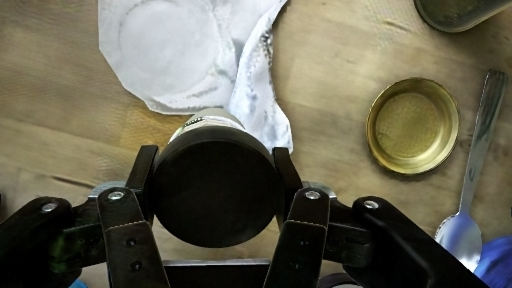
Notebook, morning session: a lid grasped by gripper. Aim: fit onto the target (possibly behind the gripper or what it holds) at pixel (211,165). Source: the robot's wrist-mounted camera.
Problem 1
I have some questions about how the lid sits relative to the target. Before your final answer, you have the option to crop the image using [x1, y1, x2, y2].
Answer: [100, 58, 330, 288]
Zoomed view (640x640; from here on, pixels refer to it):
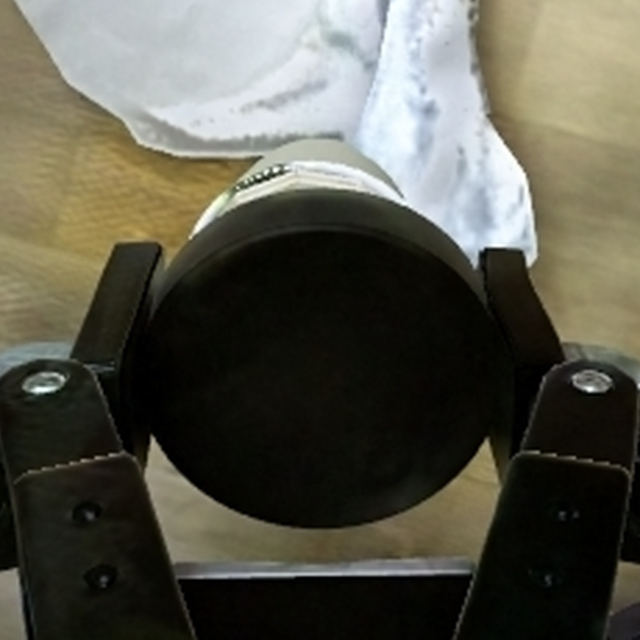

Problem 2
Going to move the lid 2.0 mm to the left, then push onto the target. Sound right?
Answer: Not yet. Tilt the lid's back end 17.4° toward the top of the picture, pivoting on its leading end. Then make that move, and push it straight on.

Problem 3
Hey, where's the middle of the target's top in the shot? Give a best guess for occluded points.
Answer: [310, 300]

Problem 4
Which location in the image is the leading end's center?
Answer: [323, 341]

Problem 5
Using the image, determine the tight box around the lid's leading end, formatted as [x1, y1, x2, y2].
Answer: [148, 187, 491, 477]

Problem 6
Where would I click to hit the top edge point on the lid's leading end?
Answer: [320, 183]

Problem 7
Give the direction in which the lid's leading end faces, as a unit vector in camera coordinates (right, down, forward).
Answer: [-0.09, -0.43, 0.90]

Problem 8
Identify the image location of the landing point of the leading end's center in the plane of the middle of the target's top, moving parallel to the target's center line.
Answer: [322, 302]

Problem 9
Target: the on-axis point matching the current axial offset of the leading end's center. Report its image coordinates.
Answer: [309, 339]

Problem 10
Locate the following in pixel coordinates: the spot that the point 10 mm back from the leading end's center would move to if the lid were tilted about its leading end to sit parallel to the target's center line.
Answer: [323, 357]

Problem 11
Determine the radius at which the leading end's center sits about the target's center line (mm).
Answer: 2.0 mm
